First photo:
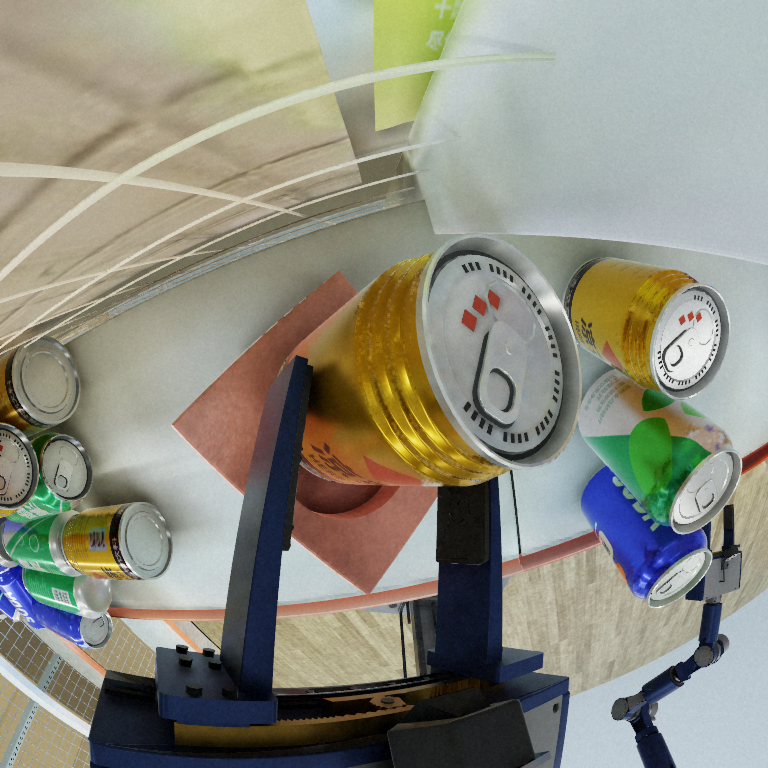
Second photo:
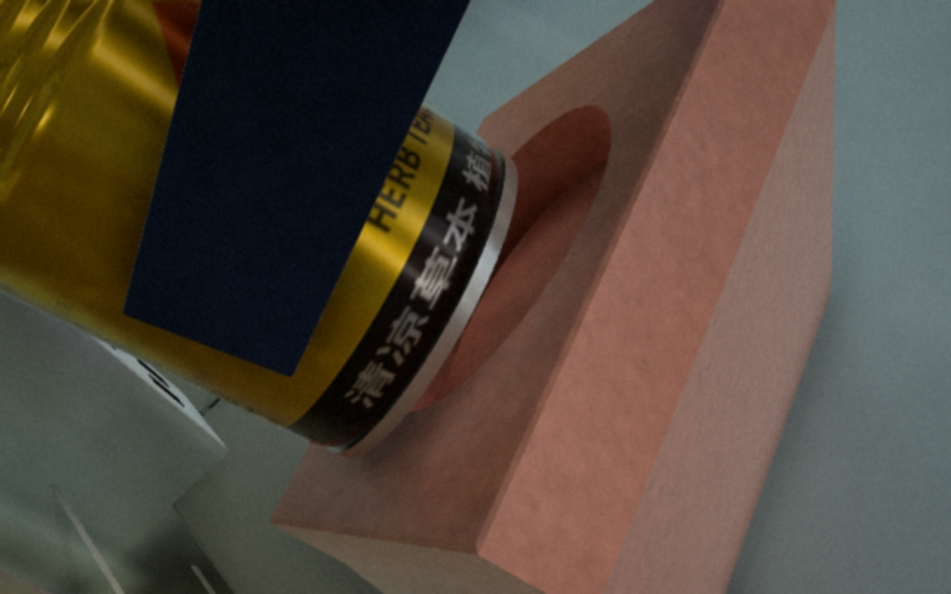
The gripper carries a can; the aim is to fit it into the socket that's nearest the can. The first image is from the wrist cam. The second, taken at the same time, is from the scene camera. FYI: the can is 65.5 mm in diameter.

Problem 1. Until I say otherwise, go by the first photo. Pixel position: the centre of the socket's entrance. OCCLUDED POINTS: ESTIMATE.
(348, 441)
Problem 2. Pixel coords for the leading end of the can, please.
(346, 405)
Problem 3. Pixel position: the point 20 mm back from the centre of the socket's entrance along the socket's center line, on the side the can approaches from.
(372, 441)
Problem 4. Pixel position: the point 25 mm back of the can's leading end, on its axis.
(377, 395)
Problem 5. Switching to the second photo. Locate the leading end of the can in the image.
(422, 303)
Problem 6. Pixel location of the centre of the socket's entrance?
(490, 254)
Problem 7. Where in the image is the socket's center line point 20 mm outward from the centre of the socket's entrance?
(405, 196)
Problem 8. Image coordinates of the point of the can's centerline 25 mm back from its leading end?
(307, 240)
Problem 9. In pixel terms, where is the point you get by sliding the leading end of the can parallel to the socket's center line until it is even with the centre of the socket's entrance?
(443, 317)
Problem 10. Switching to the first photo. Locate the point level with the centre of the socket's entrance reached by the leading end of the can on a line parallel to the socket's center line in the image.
(341, 406)
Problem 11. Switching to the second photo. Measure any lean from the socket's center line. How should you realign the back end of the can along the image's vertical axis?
Tilt it up
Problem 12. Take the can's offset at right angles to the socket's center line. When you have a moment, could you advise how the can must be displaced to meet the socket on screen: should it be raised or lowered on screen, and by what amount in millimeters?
Raised, 15.1 mm
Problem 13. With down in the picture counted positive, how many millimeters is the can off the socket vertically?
15.1 mm
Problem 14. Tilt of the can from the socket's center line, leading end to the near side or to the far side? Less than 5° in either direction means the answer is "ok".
ok
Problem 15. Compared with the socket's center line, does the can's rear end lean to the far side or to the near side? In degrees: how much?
1° to the far side
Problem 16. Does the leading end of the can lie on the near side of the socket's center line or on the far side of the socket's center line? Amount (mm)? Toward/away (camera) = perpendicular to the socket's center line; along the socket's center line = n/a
3.2 mm to the far side
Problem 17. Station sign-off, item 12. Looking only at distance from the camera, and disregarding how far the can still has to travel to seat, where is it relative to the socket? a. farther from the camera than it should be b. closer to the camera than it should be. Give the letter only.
a
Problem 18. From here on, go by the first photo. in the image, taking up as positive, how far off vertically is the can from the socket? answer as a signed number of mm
+15.3 mm
